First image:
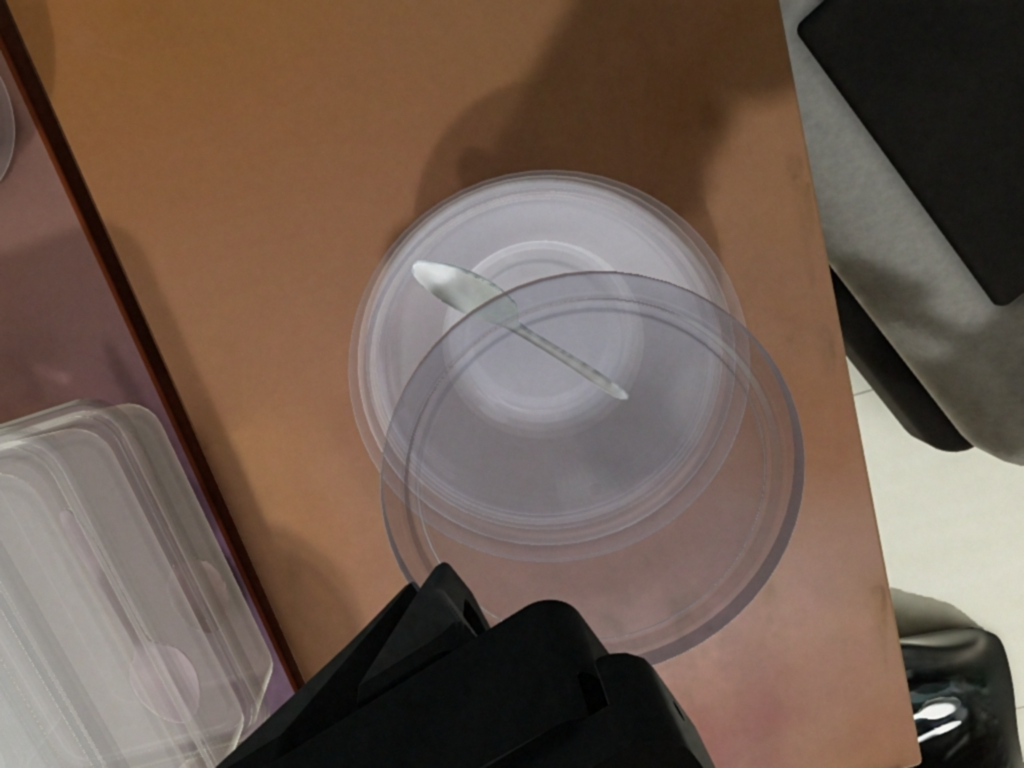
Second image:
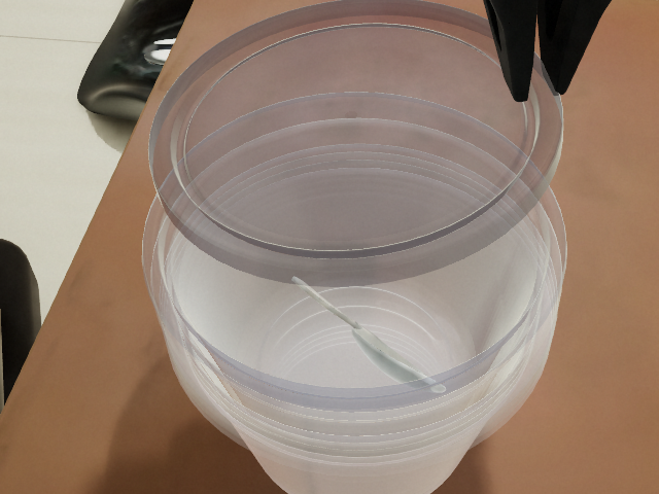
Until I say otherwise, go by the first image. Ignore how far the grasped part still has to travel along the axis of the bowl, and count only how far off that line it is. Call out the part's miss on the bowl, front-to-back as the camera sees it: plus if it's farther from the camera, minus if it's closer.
+30 mm
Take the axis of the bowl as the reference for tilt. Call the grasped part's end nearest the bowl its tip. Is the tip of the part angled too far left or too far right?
Too far left
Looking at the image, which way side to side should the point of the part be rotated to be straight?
Right
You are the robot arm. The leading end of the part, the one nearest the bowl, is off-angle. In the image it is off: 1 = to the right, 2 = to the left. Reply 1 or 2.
2
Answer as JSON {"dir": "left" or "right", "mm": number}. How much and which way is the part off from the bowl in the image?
{"dir": "right", "mm": 7}
